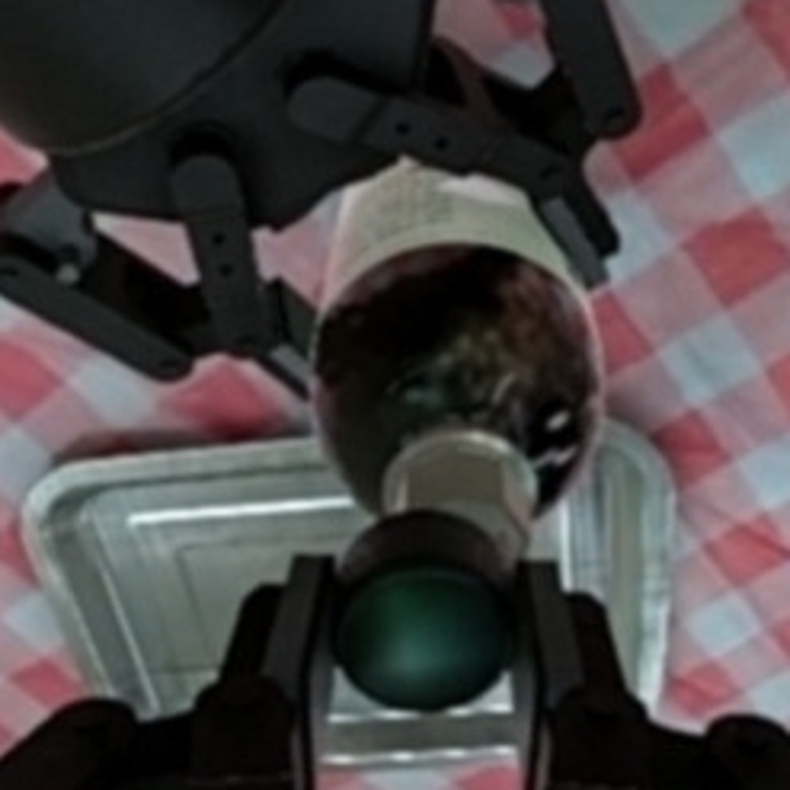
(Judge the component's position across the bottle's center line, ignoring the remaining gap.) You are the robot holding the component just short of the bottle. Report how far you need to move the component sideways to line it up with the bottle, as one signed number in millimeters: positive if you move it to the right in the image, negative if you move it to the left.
+6.4 mm
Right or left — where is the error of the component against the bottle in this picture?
Left
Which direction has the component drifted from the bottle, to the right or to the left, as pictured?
It has drifted to the left.
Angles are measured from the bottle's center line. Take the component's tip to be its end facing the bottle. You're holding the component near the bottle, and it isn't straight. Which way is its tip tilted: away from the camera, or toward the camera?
away
